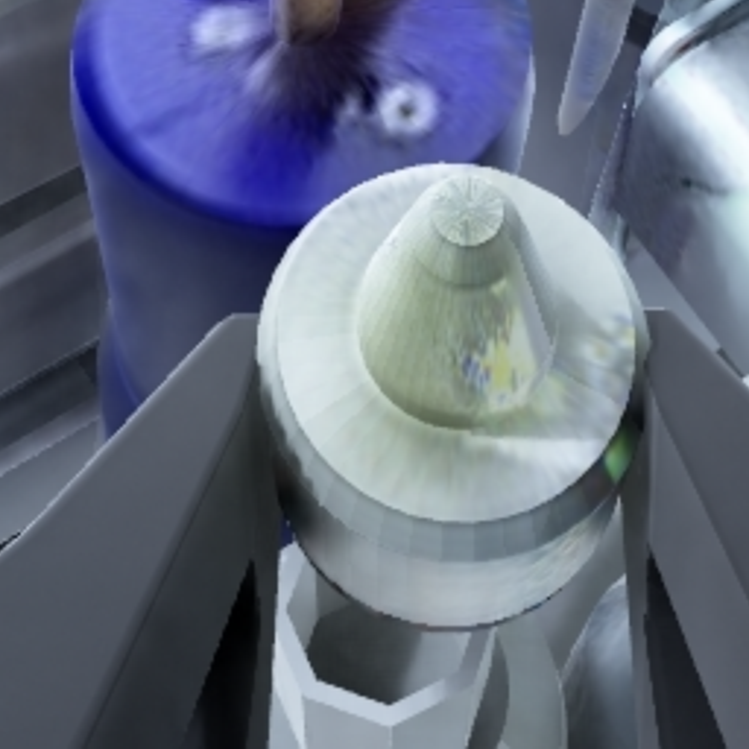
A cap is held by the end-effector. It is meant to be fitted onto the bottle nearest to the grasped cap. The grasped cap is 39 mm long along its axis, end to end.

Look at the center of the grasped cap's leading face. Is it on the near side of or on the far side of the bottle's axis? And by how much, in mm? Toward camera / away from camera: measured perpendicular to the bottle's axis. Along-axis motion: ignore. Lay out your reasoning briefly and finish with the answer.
Bottom at [443, 452], bottle at [383, 604]
Gap along the axis ≈ 30.4 mm
Pushed straight on, it lands at [430, 616]
Its miss has a component of 10.3 px to the near side
Scale that way ≈ 13.01 px/mm
Offset = 10.3 / 13.01 = 0.8 mm
So: 0.8 mm to the near side

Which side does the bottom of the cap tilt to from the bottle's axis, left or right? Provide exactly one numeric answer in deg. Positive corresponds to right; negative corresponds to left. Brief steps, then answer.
Bottom at [443, 452]
30 mm back along its center line: [449, 274]
If it were straight, that would be at [462, 212]
The difference has a component of 11.4 px left
At about 19.27 px/mm, that's 11.4 / 19.27 = 0.6 mm
Its upper end leans asin(0.6 / 30) = 1° that way, so its bottom points right
So: 1

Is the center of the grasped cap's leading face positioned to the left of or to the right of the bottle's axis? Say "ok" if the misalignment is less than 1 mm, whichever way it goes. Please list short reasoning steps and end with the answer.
Bottom at [443, 452], bottle at [383, 604]
Gap along the axis ≈ 30.4 mm
Pushed straight on, it lands at [430, 616]
Its miss has a component of 47.4 px right
Scale that way ≈ 12.85 px/mm
Offset = 47.4 / 12.85 = 3.7 mm
So: Right

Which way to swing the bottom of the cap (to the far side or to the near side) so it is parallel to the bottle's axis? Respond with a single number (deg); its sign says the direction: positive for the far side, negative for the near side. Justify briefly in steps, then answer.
If it were straight, the cap would be seen about 24° from end-on
It's seen about 17° from end-on
Its upper end leans 24 - 17 = 7° to the near side, so its bottom points to the far side
So: -7

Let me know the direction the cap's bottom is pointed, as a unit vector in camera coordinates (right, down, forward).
[-0.02, 0.55, 0.83]

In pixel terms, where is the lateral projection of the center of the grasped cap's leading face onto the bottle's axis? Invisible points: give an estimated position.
[387, 438]
